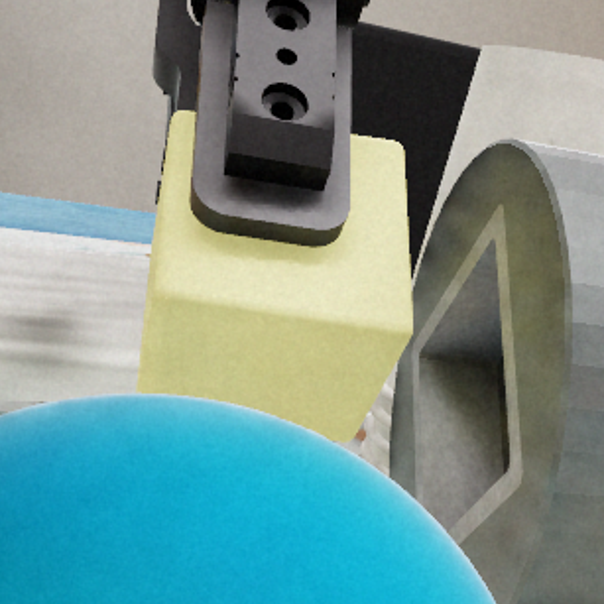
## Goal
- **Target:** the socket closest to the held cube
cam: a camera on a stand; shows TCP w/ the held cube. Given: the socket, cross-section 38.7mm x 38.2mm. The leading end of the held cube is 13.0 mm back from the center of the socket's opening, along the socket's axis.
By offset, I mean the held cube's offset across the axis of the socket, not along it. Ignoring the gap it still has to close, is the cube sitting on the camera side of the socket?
No
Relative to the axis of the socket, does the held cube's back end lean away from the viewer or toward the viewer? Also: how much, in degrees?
0°
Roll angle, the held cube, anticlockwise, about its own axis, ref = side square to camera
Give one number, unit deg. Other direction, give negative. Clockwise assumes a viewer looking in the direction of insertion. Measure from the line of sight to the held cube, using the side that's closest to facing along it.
35
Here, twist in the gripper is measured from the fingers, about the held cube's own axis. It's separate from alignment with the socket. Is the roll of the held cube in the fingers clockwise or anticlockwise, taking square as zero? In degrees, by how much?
2° anticlockwise
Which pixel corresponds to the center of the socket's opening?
(458, 402)
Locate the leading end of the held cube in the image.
(378, 299)
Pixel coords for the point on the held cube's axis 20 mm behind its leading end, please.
(255, 282)
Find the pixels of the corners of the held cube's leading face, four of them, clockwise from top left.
(406, 138), (416, 335), (353, 446), (348, 271)
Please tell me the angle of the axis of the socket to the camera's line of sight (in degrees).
72
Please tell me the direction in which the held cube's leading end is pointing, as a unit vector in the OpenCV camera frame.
[0.96, 0.09, 0.28]
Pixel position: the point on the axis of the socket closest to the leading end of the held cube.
(379, 394)
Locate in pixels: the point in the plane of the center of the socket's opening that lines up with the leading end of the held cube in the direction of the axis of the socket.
(454, 309)
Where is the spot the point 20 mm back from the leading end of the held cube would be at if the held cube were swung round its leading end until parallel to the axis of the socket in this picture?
(255, 282)
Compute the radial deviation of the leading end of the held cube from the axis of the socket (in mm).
17.0
